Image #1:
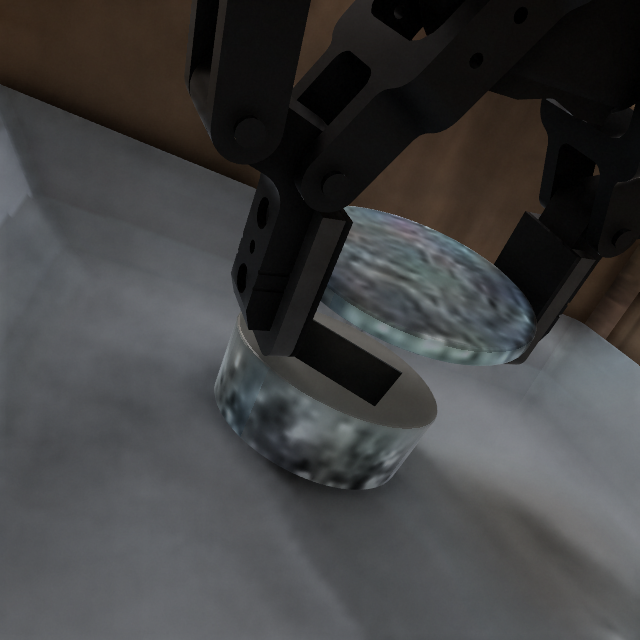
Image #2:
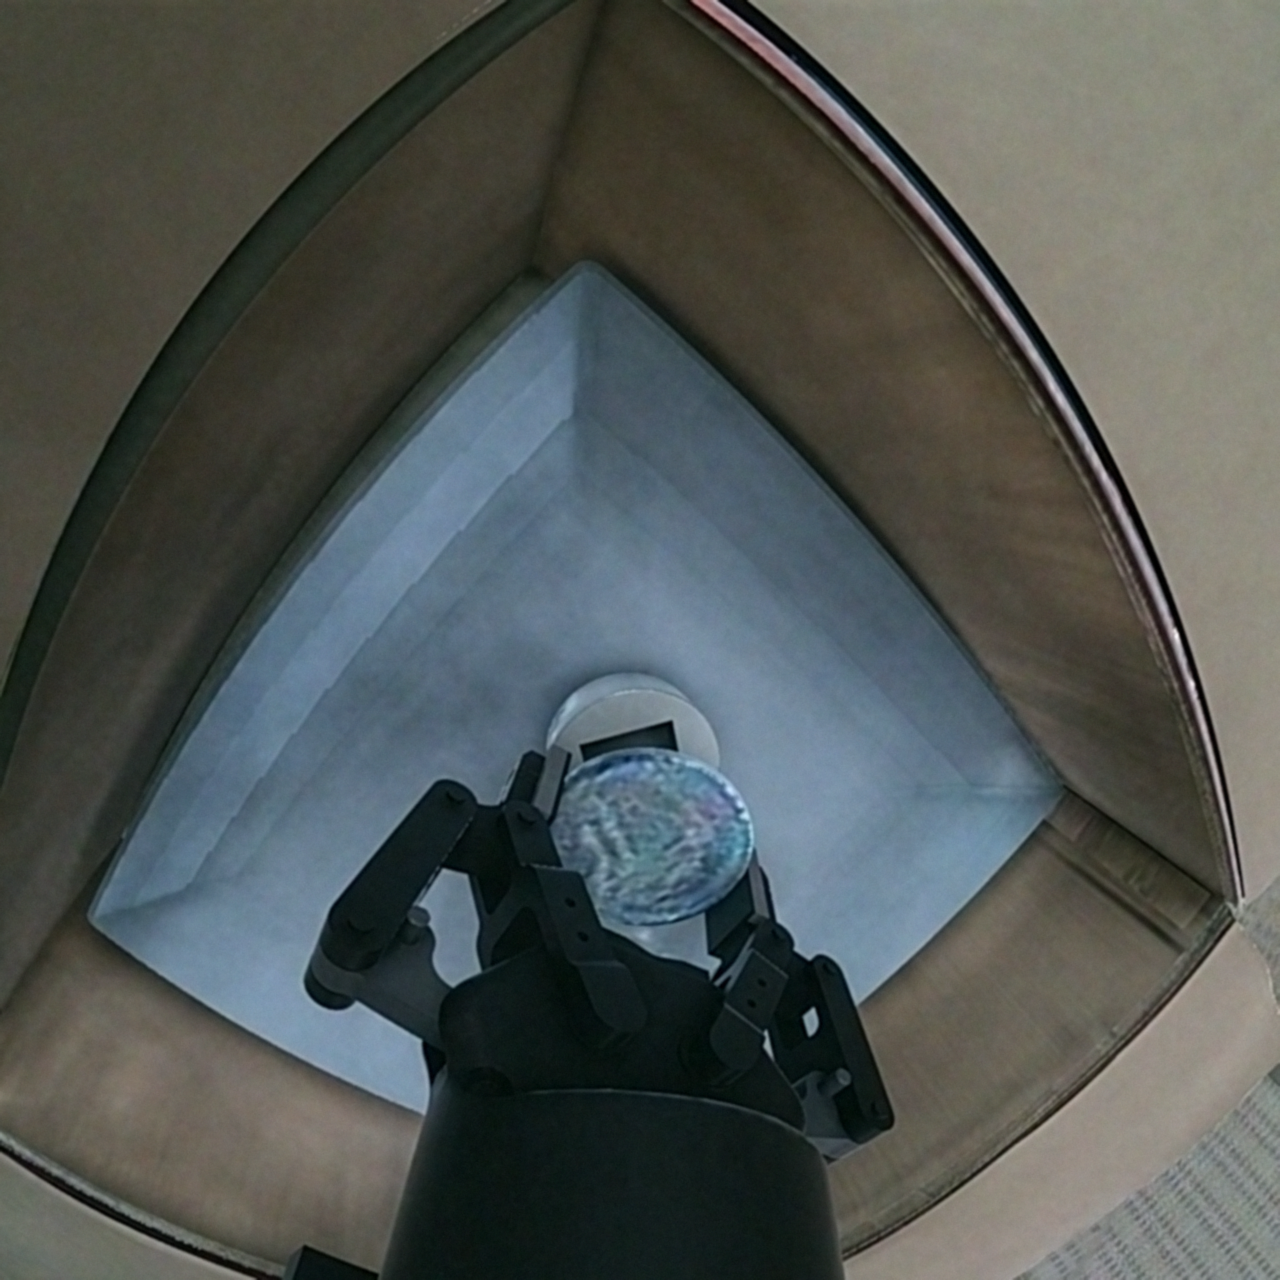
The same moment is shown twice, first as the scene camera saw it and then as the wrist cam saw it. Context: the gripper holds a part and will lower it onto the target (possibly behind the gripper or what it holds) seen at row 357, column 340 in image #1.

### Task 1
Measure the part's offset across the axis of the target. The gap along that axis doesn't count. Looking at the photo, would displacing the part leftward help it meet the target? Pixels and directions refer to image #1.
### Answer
Yes

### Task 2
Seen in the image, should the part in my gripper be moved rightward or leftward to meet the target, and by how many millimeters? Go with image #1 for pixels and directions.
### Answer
Leftward, 6.6 mm

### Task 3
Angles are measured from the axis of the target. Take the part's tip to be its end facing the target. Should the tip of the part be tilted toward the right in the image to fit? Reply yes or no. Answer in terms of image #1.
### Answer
no

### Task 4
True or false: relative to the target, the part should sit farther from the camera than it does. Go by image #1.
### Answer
True

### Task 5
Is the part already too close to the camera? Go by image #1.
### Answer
Yes

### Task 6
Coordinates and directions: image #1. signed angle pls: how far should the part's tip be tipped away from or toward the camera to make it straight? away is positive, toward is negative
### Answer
-12°

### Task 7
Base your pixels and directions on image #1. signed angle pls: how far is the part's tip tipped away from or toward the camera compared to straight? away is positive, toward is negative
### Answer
+12°
